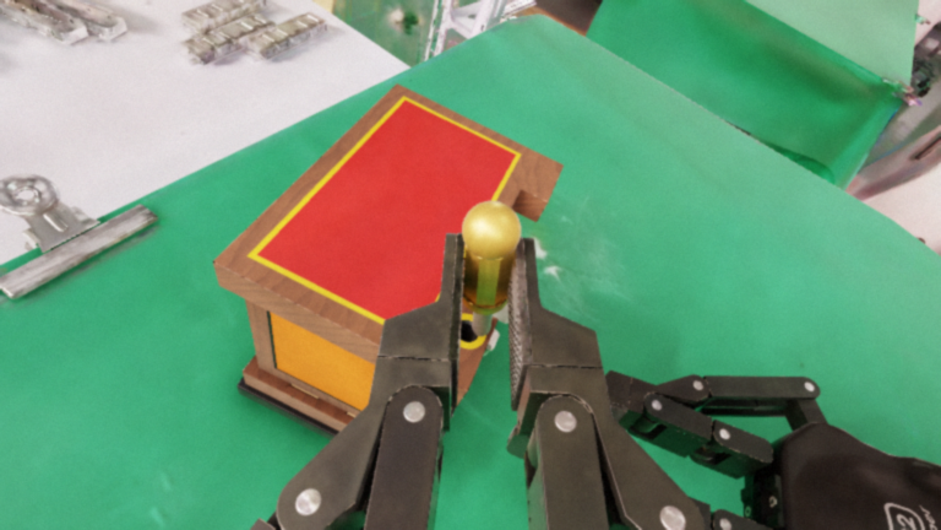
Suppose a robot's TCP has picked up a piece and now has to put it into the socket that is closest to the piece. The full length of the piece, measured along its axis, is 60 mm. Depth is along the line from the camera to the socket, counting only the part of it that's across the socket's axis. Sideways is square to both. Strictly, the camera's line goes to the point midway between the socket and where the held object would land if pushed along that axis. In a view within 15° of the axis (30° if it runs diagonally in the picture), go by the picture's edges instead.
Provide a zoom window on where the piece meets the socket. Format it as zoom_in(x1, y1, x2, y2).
zoom_in(400, 250, 530, 380)
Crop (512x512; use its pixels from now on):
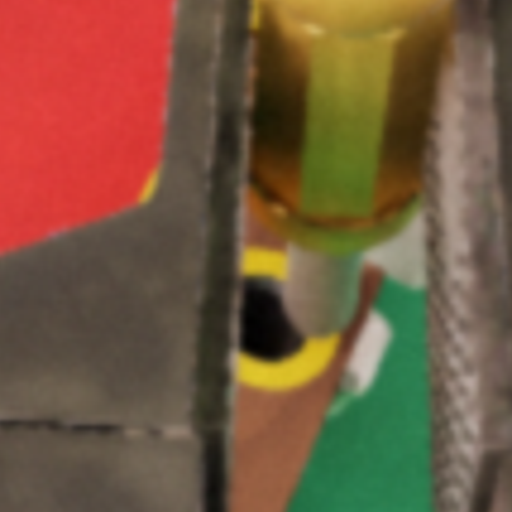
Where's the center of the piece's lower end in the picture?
(318, 319)
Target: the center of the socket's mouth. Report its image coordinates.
(264, 317)
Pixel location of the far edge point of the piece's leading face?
(330, 295)
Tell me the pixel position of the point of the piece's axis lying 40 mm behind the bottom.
(346, 46)
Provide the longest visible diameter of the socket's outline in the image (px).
87 px
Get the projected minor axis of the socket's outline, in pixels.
74 px
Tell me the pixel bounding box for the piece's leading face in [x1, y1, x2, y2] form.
[288, 292, 347, 346]
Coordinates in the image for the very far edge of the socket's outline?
(283, 285)
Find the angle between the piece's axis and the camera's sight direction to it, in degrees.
27 degrees
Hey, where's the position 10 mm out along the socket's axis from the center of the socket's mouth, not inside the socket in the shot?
(297, 258)
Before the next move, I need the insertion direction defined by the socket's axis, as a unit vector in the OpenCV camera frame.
[-0.27, 0.57, 0.77]
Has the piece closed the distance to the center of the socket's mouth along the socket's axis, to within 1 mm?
yes
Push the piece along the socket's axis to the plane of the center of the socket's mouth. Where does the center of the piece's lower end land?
(314, 324)
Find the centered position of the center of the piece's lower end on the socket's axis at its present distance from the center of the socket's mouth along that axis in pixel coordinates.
(267, 311)
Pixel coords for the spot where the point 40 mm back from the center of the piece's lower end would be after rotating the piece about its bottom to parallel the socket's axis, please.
(485, 39)
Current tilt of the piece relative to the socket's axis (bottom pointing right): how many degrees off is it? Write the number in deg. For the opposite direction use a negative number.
11
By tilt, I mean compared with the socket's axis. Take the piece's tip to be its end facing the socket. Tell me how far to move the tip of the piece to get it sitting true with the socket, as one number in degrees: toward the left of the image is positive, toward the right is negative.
11°
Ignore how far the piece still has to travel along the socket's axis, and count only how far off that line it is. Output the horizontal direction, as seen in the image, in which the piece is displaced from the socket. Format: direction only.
right
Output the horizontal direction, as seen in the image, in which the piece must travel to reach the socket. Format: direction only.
left
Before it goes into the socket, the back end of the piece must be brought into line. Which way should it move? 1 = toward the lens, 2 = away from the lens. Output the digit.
2
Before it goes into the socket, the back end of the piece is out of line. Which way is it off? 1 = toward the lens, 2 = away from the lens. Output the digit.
1
